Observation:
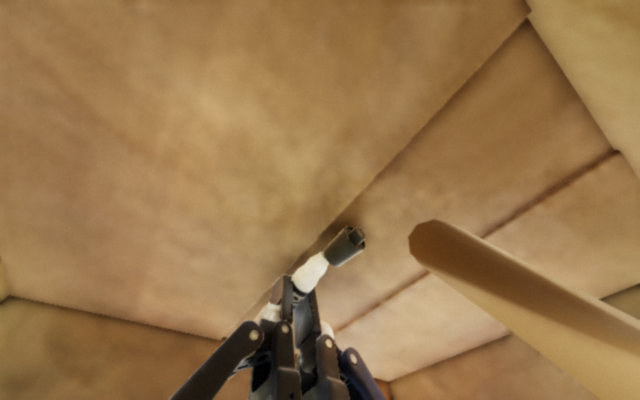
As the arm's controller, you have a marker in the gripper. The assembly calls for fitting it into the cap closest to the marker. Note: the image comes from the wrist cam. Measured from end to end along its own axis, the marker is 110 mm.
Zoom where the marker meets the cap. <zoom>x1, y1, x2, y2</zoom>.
<zoom>260, 210, 360, 310</zoom>
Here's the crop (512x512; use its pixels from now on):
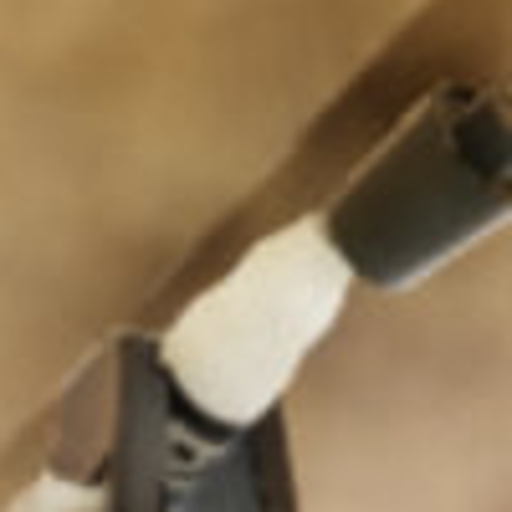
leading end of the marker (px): [336, 234]
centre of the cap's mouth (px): [370, 239]
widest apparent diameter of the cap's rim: 112 px
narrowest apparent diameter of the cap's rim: 61 px
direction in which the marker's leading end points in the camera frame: [0.59, -0.75, -0.29]
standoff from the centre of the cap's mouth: 3 mm
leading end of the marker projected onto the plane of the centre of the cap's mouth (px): [349, 223]

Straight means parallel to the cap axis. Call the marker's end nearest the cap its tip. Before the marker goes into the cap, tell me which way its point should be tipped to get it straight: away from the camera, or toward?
Toward

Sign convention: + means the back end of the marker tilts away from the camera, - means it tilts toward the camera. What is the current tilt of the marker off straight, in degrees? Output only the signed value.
-7.0

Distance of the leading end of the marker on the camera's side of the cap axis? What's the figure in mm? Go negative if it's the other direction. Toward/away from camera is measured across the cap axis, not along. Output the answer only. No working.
+2

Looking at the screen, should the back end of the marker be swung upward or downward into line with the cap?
upward

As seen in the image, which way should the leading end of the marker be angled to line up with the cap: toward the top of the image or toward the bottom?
bottom
